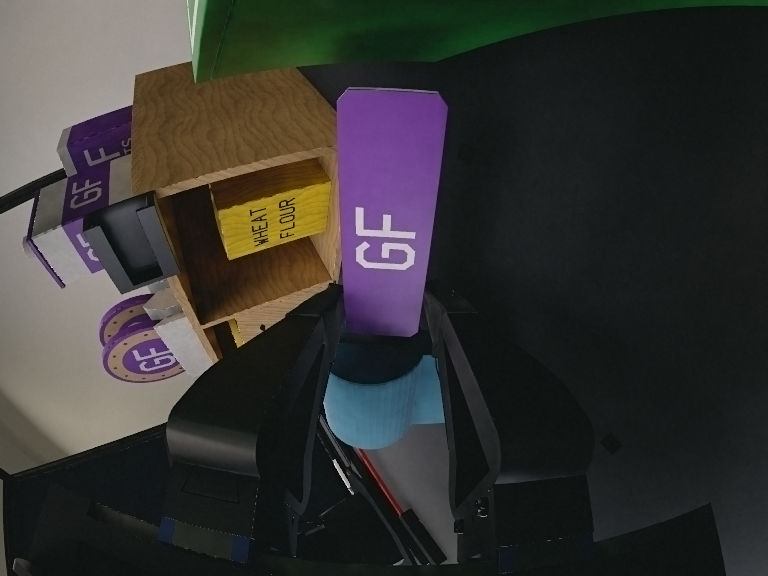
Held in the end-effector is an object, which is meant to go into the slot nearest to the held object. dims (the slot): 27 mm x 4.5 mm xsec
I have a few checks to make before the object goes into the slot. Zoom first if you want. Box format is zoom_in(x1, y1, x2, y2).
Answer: zoom_in(210, 0, 580, 370)
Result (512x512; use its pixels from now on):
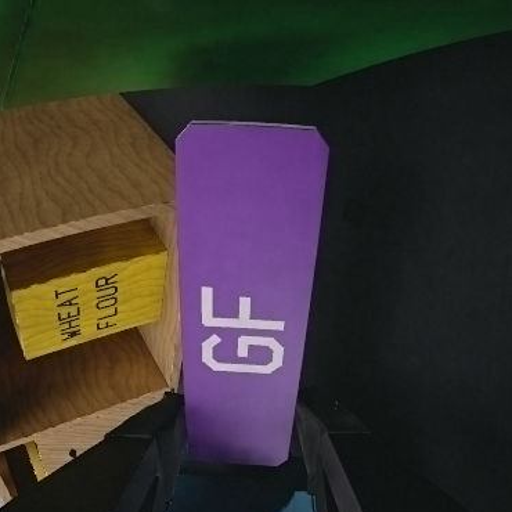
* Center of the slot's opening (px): x=220, y=469
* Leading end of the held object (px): x=237, y=459
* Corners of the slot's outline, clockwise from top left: x=173, y=460, x=269, y=465, x=268, y=477, x=171, y=472
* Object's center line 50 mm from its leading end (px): x=245, y=294
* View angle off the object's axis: 41 degrees
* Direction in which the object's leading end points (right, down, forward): [-0.04, 0.74, 0.67]
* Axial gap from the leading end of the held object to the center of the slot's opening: 7.0 mm
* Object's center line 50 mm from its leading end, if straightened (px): x=242, y=288
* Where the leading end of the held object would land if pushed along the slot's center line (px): x=237, y=477

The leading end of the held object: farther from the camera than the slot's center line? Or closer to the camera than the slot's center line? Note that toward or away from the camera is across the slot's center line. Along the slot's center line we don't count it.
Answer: Closer

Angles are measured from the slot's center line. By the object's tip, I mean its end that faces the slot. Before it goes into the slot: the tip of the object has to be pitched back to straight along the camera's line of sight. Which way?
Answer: Toward the lens

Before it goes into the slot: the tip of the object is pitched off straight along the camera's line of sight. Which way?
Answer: Away from the lens
